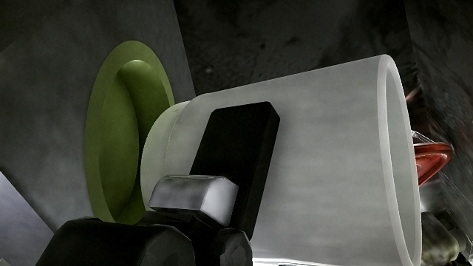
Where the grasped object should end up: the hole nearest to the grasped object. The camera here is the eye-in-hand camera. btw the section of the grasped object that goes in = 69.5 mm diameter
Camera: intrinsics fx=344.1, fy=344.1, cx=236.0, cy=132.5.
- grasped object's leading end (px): [194, 175]
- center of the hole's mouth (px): [145, 147]
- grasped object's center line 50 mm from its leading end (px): [298, 168]
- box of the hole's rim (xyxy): [98, 59, 174, 235]
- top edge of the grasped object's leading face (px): [191, 103]
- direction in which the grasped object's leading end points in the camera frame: [-0.85, 0.12, 0.52]
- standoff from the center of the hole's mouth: 16.7 mm
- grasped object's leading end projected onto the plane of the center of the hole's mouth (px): [159, 175]
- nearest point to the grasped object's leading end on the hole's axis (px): [184, 146]
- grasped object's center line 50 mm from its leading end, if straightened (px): [307, 176]
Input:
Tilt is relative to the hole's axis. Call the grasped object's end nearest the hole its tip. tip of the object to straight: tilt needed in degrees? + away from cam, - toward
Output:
-23°
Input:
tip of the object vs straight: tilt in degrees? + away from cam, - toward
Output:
+23°
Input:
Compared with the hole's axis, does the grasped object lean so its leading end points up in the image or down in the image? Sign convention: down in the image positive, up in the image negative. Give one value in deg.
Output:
4
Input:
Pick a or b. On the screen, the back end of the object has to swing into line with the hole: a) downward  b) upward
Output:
a
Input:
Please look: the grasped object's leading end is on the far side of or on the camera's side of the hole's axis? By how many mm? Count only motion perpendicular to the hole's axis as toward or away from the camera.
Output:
far side, 15.8 mm
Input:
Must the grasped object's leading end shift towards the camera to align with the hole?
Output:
yes
